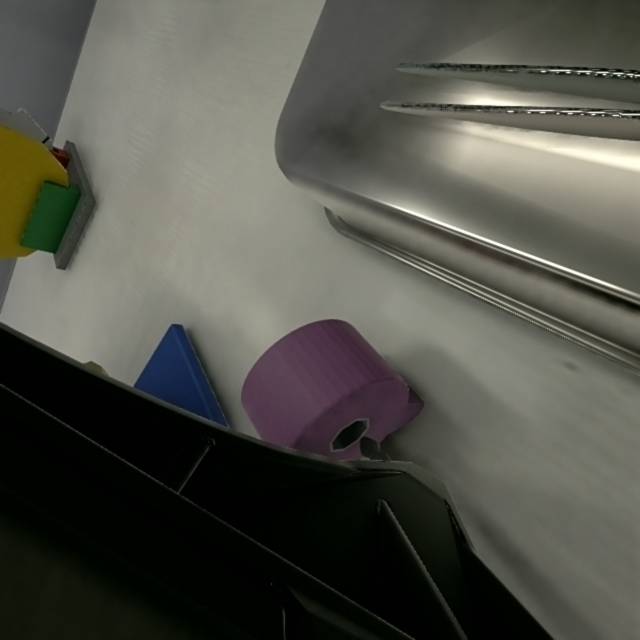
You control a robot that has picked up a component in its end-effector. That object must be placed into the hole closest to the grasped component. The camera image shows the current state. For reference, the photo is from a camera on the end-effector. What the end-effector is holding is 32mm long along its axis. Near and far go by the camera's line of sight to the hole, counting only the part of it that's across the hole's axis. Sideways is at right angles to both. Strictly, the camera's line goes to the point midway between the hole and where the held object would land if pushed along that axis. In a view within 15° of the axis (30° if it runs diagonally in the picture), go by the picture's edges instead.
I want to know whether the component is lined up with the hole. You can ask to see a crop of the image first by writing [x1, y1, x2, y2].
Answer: [300, 370, 400, 470]
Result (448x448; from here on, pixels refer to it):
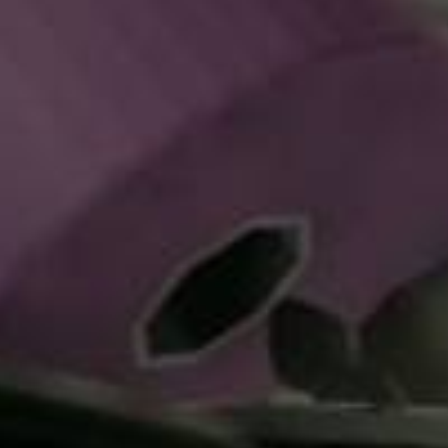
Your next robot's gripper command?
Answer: Move the component 2.4 mm to the left and 3.5 mm toward the viewer. Then guide it straight in.
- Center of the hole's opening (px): (224, 291)
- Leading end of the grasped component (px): (279, 306)
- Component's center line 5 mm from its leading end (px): (321, 363)
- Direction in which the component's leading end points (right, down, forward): [-0.51, -0.61, 0.61]
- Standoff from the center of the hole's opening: 1.8 mm
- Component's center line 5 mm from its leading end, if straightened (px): (322, 363)
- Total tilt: 1°
